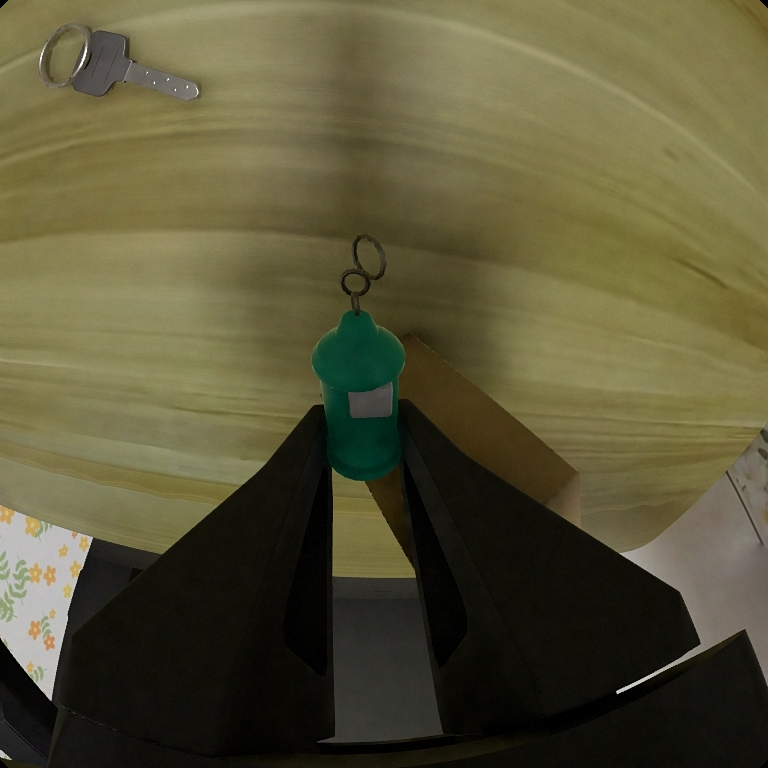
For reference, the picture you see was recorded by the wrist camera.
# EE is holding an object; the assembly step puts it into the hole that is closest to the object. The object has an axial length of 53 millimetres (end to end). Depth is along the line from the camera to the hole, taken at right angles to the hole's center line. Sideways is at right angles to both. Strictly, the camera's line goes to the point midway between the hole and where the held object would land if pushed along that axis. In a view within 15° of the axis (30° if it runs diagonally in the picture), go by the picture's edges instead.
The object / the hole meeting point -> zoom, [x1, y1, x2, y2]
[100, 170, 540, 610]
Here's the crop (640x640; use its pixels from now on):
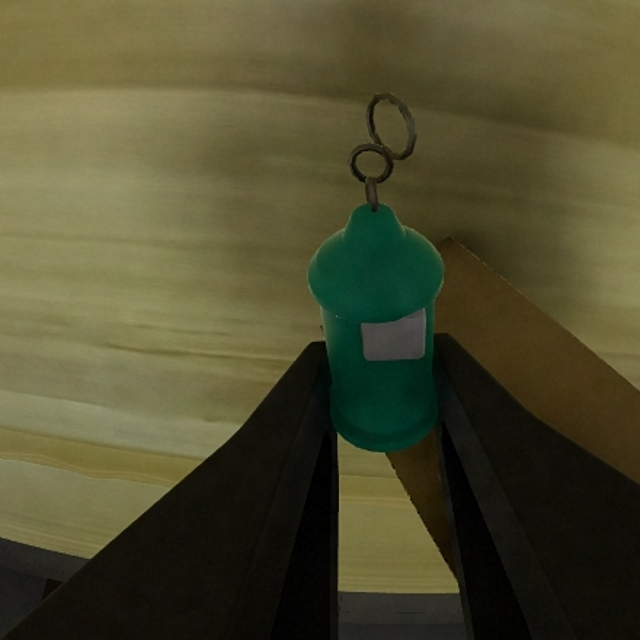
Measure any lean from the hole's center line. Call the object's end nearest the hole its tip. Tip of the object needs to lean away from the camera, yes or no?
No
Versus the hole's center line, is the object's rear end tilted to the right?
Yes
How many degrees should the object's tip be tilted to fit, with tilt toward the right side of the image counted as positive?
21°
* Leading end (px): (384, 406)
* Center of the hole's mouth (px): (490, 450)
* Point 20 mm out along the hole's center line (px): (450, 392)
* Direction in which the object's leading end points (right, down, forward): [0.00, 0.72, 0.70]
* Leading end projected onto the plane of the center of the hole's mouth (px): (435, 467)
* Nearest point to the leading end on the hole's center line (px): (446, 385)
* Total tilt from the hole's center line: 26°
